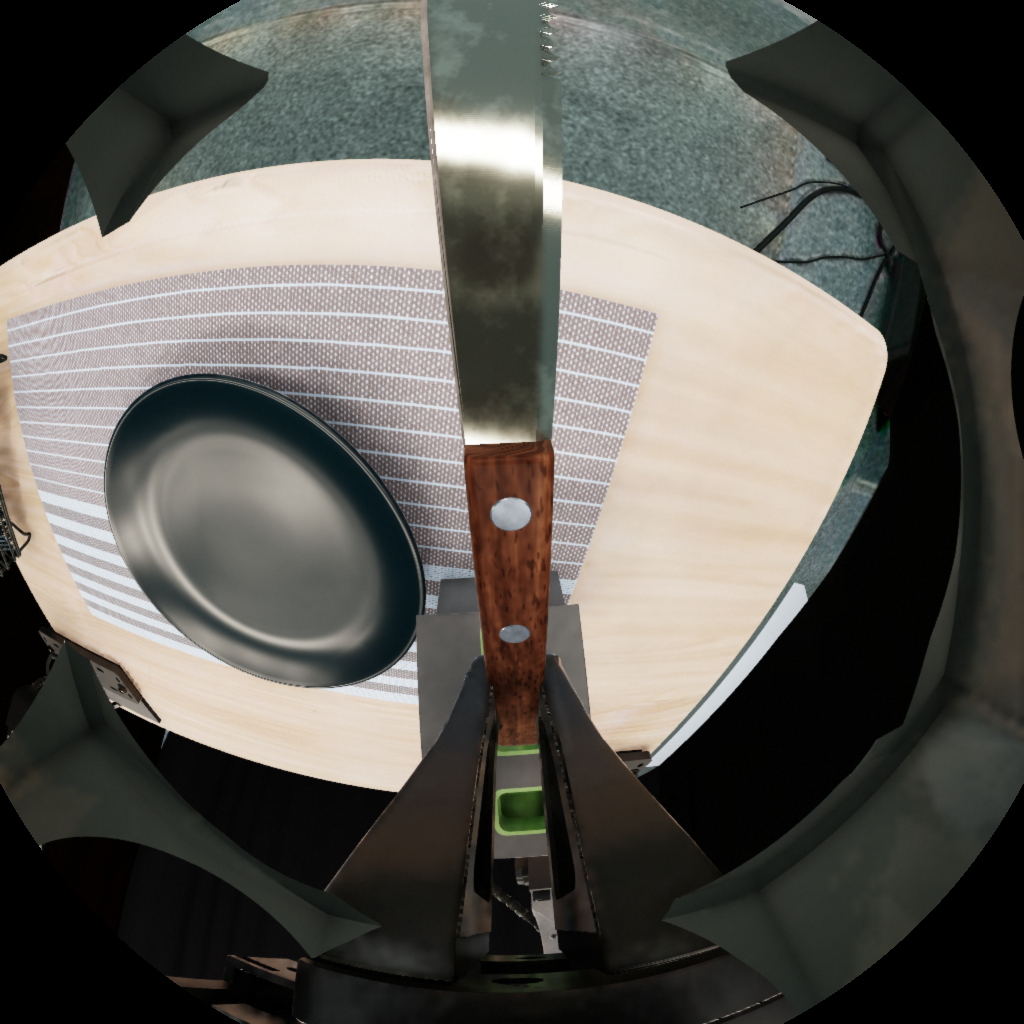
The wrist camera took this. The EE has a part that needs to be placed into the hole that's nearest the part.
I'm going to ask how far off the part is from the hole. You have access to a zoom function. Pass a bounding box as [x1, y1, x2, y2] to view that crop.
[440, 620, 660, 840]
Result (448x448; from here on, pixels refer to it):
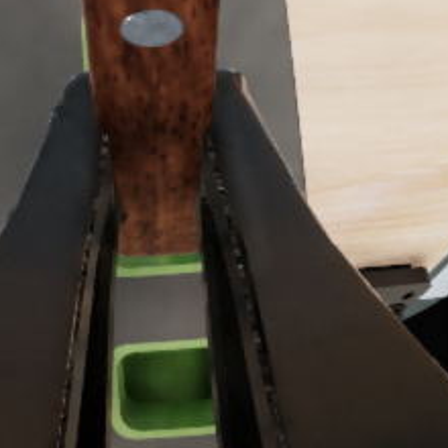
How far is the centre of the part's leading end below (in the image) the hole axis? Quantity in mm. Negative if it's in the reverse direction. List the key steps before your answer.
Leading end at x=157, y=229, hole at x=159, y=223
Gap along the axis ≈ 25.3 mm
Pushed straight in, it lands at x=158, y=213
Its miss has a component of 9.2 px up in the image
Scale that way ≈ 5.13 px/mm
Offset = 9.2 / 5.13 = 1.8 mm
=> -1.8
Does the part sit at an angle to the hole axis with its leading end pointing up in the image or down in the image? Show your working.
Leading end at x=157, y=229
50 mm back along its center line: x=152, y=60
If it were straight, that would be at x=153, y=286
The difference has a component of 224.9 px up in the image
At about 9.61 px/mm, that's 224.9 / 9.61 = 23.4 mm
Its tail end leans asin(23.4 / 50) = 28° that way, so its leading end points down in the image
=> Down
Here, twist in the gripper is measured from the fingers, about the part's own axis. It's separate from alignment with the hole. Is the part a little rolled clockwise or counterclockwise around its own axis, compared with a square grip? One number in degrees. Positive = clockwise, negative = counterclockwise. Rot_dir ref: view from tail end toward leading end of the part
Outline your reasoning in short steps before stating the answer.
Across its leading end, its midline runs from x=112, y=230 to x=202, y=226
Square in the fingers, that would run from x=112, y=230 to x=202, y=227
So it's rolled about 1° counterclockwise
=> -1
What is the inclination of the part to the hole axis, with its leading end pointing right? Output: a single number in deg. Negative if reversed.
0
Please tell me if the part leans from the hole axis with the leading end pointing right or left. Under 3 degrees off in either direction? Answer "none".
none
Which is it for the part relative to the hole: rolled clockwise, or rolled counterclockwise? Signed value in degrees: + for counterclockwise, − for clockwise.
-1
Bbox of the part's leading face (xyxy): [112, 198, 203, 260]
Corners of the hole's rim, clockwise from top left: x=101, y=182, x=210, y=174, x=218, y=261, x=108, y=269
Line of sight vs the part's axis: 21 degrees
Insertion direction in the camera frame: [0.02, 0.42, 0.91]
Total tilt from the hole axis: 28 degrees
